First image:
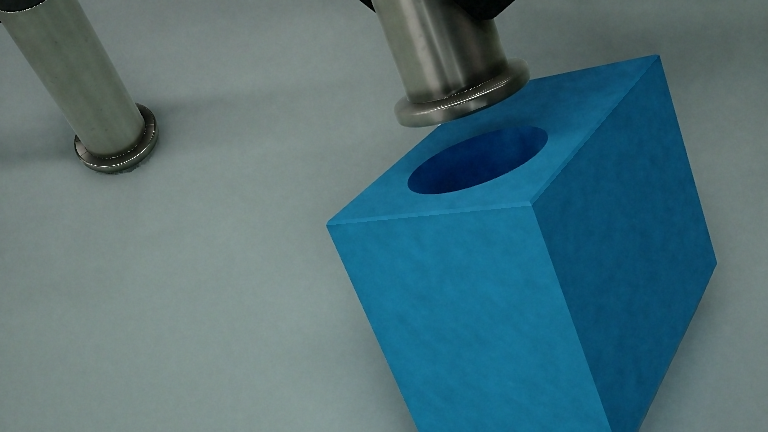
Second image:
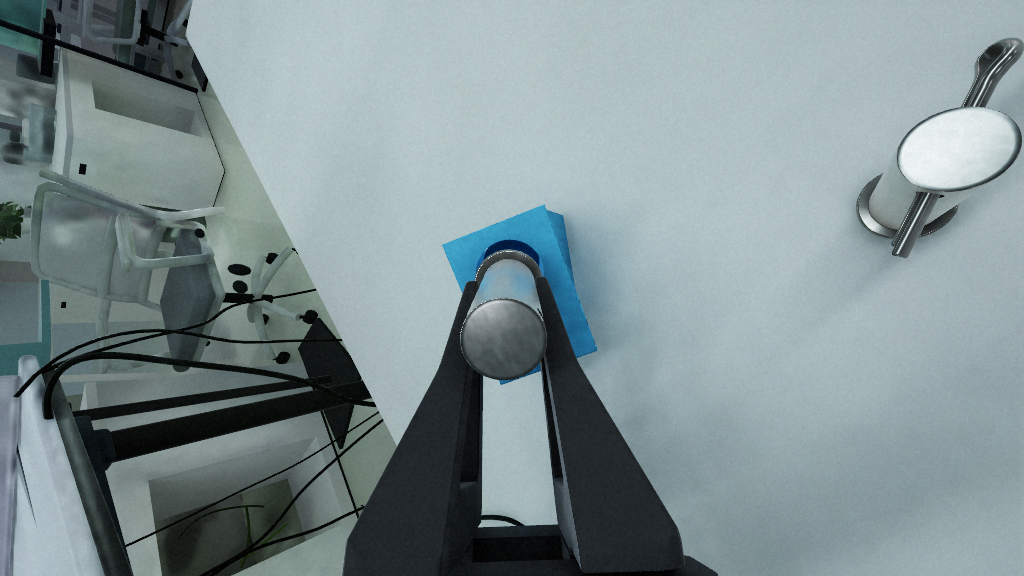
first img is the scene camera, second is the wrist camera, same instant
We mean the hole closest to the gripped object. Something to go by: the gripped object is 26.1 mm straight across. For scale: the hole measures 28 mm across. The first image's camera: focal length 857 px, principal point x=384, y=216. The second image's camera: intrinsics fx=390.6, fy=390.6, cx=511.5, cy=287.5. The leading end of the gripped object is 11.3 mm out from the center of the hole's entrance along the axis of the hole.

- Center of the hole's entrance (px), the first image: x=476, y=158
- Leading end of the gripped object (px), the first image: x=463, y=99
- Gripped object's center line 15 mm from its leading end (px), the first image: x=437, y=23
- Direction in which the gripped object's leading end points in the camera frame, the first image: [0.35, 0.88, 0.32]
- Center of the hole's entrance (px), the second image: x=509, y=273
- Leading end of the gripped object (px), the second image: x=508, y=283
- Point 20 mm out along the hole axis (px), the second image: x=508, y=282
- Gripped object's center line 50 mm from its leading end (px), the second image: x=505, y=321
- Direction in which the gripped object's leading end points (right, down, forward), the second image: [0.01, -0.21, 0.98]
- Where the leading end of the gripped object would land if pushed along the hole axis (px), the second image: x=509, y=278
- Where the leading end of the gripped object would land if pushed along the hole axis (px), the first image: x=483, y=154

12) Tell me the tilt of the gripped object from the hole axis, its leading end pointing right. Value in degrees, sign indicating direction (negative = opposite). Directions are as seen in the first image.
-1

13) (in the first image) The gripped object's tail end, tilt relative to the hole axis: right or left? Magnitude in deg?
Right, 1°

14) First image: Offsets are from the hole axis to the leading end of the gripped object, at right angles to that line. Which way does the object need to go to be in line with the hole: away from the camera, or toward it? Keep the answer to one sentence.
It needs to go toward the camera.

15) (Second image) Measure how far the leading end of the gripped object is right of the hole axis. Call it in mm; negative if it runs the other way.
0
